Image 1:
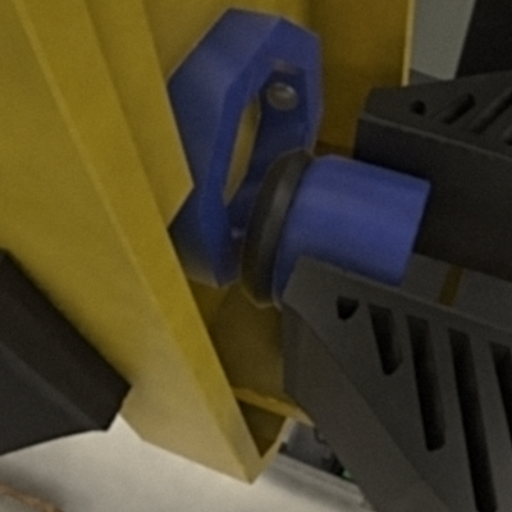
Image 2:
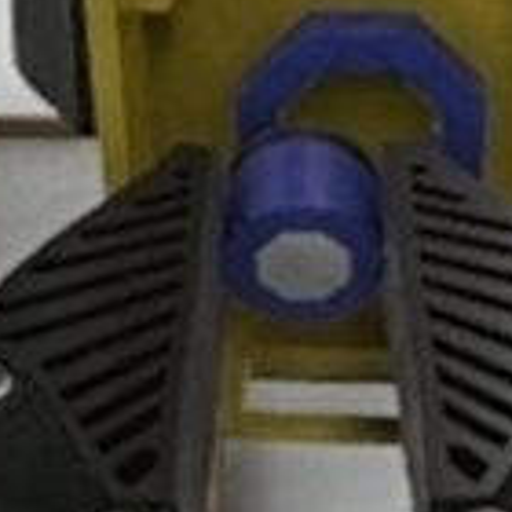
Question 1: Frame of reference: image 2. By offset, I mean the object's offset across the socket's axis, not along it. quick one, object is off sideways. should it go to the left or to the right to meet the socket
to the right
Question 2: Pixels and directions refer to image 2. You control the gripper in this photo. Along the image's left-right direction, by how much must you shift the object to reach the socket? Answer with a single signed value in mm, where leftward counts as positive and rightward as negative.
-7.8 mm
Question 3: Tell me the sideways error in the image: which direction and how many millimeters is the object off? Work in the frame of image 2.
Left, 7.8 mm
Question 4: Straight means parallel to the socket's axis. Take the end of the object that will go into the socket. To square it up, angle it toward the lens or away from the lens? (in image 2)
Away from the lens
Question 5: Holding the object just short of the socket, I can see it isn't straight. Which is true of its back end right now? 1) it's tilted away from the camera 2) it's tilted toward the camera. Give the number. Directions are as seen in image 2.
1
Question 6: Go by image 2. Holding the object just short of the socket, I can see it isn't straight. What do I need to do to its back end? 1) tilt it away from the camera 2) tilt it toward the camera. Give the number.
2
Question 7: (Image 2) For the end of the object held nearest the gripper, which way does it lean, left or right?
right
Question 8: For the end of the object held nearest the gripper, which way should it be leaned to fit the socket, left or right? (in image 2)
left
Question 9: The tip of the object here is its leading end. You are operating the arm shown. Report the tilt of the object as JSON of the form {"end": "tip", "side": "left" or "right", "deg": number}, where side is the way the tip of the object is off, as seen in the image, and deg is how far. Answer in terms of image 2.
{"end": "tip", "side": "left", "deg": 4.6}
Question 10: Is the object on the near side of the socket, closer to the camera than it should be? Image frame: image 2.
No
